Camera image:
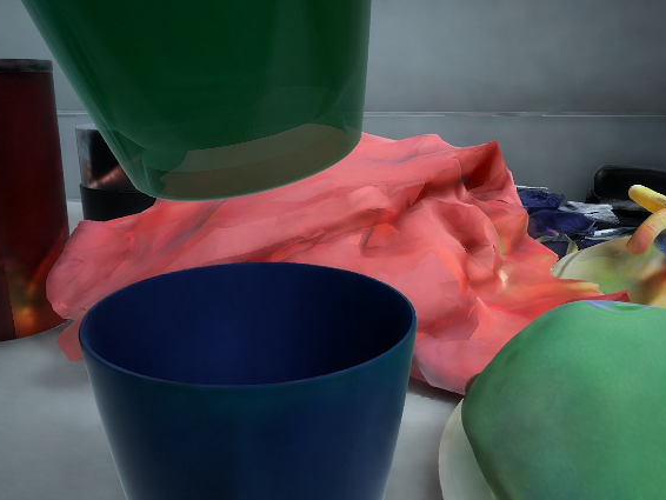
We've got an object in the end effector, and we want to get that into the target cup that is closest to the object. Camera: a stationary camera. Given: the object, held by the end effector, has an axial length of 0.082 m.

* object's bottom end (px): [248, 156]
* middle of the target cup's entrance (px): [253, 312]
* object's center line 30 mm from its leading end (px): [214, 11]
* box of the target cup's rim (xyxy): [86, 266, 410, 386]
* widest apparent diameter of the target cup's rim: 325 px
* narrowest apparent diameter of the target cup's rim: 117 px
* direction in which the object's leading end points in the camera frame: [0.17, 0.86, 0.49]
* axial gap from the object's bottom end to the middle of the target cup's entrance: 37.0 mm
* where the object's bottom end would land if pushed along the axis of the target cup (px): [255, 312]
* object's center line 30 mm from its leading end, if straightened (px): [241, 9]
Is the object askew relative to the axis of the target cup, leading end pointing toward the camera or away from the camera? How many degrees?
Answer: away, 10.2 degrees
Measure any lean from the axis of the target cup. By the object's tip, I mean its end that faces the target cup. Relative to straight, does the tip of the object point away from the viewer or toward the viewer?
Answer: away
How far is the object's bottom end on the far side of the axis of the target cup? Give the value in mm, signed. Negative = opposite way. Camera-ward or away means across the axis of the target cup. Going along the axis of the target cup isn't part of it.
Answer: -0.4
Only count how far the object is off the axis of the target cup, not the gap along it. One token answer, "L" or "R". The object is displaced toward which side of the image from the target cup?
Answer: R
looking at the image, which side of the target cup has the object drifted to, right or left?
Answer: right
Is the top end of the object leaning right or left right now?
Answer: Left
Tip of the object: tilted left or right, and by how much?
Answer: Right by 10.4°
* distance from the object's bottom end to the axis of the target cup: 0.8 mm
